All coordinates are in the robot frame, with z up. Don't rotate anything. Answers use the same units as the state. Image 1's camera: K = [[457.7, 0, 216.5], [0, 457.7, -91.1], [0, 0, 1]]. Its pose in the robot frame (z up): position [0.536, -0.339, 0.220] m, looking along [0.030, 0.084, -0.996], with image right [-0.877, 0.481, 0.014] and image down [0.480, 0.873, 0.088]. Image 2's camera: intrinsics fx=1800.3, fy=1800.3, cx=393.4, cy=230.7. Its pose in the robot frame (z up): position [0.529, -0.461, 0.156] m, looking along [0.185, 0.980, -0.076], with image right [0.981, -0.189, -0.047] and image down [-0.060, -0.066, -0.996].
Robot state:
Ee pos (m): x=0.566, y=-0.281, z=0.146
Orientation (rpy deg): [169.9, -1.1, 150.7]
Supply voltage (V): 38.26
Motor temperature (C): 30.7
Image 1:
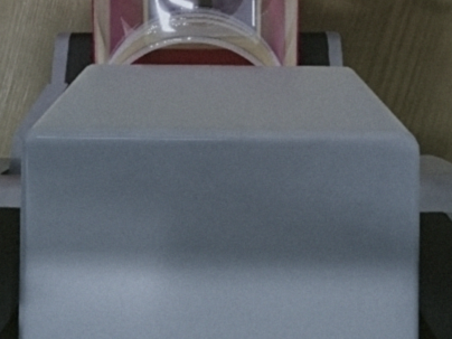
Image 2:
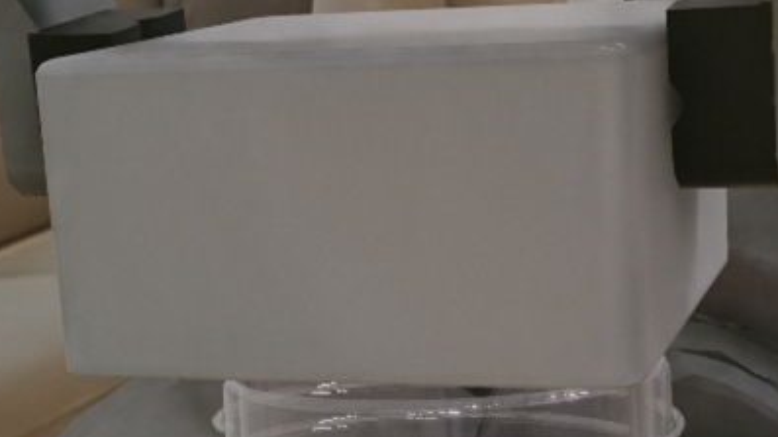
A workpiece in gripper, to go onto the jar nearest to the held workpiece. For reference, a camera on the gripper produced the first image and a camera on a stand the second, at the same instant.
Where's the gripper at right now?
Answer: x=0.566, y=-0.281, z=0.146
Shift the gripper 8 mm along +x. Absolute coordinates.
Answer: x=0.574, y=-0.281, z=0.146
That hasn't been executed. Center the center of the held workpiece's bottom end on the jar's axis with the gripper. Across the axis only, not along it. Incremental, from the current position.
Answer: x=-0.001, y=-0.013, z=0.000
